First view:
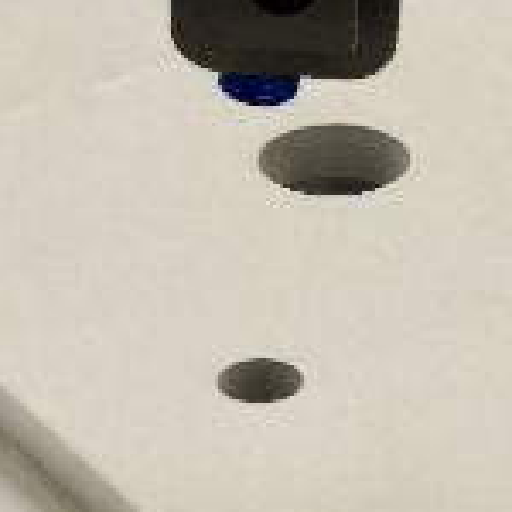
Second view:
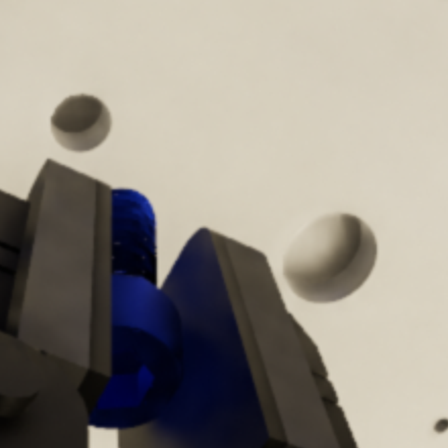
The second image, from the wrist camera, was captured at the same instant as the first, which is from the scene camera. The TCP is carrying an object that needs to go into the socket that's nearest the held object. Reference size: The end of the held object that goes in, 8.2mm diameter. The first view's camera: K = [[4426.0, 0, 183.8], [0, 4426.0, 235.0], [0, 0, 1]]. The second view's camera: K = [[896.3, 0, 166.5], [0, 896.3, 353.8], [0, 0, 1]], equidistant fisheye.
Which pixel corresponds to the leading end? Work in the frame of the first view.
x=258, y=85
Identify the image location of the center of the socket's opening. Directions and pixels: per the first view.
x=260, y=380
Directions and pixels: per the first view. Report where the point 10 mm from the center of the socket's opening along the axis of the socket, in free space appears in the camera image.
x=258, y=296
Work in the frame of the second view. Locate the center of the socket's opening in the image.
x=80, y=123
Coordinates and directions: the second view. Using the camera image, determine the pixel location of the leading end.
x=120, y=218
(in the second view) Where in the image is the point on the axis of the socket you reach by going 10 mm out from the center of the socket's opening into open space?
x=89, y=145
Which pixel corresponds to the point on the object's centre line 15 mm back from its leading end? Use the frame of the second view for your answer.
x=117, y=294
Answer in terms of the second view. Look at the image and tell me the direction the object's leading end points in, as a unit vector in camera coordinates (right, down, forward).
[-0.02, -0.63, 0.77]
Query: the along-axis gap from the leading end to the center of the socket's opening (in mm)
33.7
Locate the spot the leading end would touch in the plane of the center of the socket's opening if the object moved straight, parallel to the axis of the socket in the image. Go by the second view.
x=85, y=128
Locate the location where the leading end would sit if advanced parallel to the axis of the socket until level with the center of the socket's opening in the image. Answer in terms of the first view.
x=264, y=375
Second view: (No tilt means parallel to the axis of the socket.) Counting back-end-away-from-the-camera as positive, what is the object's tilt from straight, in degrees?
3 degrees
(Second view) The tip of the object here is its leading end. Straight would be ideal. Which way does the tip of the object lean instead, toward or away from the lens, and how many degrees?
Toward the lens, 3°
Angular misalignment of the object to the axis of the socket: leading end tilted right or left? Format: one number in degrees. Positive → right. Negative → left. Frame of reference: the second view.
12
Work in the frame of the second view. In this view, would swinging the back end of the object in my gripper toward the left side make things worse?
Yes
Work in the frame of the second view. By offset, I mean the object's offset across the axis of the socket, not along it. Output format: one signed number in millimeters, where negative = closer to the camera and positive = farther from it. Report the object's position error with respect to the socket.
0.9
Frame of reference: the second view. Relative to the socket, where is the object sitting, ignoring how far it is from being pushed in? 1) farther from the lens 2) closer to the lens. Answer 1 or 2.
1
